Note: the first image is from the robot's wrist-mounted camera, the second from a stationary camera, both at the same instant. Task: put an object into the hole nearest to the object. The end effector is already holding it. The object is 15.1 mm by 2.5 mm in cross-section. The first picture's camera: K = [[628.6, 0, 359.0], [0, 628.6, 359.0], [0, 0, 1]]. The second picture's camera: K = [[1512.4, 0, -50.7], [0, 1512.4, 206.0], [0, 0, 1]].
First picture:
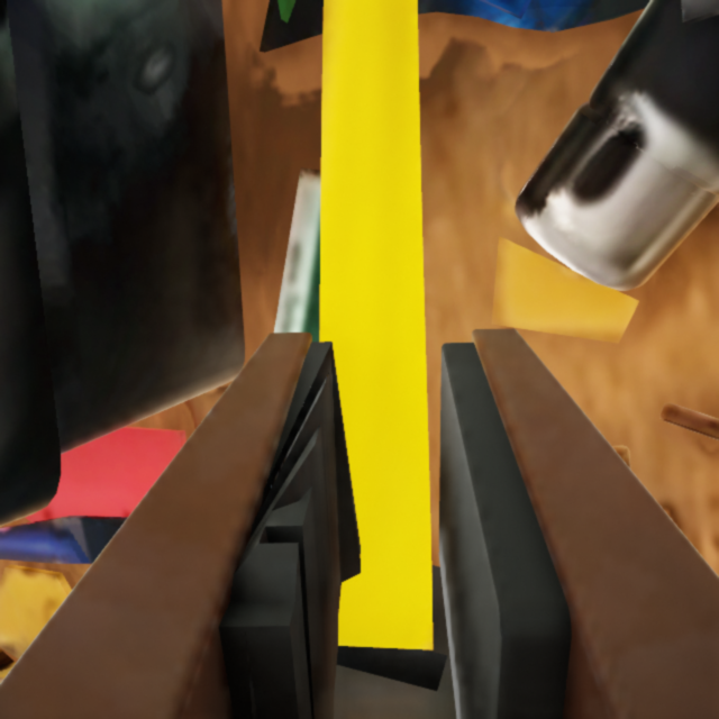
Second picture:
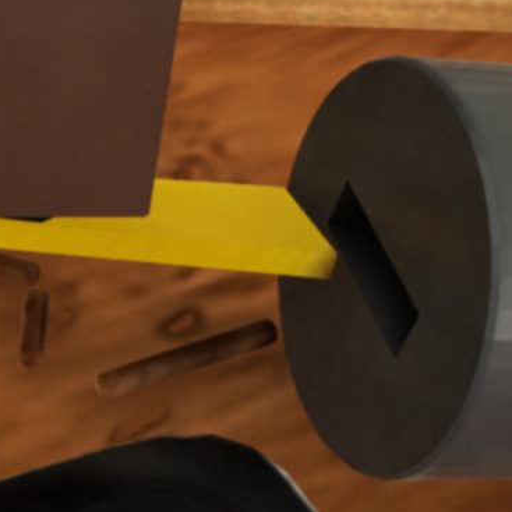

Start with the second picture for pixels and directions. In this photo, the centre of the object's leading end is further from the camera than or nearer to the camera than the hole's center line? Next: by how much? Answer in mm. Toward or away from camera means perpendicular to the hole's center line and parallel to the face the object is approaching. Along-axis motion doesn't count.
nearer, 1 mm
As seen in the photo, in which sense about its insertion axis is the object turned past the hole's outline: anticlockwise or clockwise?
anticlockwise
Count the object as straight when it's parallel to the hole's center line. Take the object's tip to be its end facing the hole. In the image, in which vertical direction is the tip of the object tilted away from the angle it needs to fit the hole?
Down
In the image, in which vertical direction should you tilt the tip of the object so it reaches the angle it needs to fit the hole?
Up
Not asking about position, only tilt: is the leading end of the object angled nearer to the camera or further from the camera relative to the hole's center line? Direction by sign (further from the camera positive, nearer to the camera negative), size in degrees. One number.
-4
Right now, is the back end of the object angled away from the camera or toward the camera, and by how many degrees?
Away from the camera, 4 degrees
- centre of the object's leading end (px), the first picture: [374, 639]
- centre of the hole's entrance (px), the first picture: [379, 656]
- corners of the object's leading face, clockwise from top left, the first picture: [318, 629], [432, 633], [433, 649], [316, 645]
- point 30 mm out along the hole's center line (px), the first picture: [357, 483]
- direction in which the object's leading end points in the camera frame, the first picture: [0.01, 0.90, 0.43]
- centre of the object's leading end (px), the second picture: [306, 230]
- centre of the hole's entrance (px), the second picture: [370, 266]
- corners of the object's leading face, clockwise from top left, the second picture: [283, 186], [338, 253], [331, 279], [278, 210]
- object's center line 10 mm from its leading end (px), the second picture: [202, 222]
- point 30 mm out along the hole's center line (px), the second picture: [67, 257]
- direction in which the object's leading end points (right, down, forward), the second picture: [0.98, 0.08, 0.16]
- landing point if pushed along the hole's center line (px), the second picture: [378, 233]
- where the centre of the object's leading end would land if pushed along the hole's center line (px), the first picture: [379, 677]
